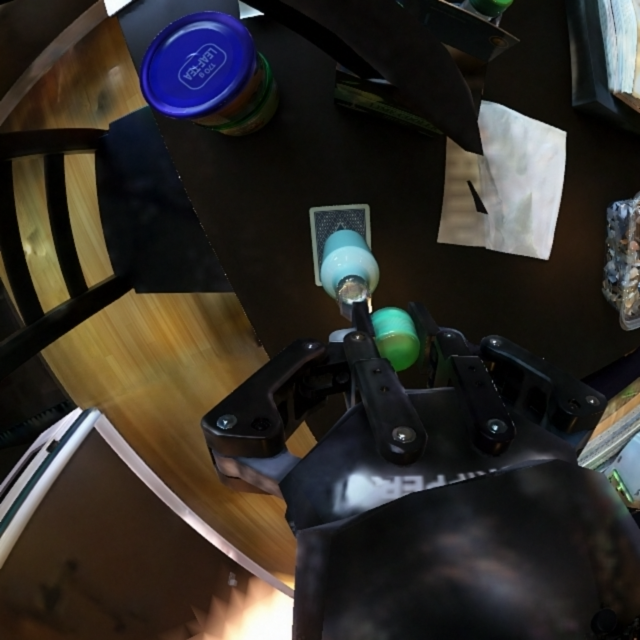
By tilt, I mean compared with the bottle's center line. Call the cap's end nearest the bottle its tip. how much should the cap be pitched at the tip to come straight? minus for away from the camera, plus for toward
-8°

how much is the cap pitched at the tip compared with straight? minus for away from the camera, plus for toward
+8°

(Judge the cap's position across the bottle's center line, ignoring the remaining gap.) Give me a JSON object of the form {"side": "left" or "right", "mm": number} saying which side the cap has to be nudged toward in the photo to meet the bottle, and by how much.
{"side": "left", "mm": 14.9}
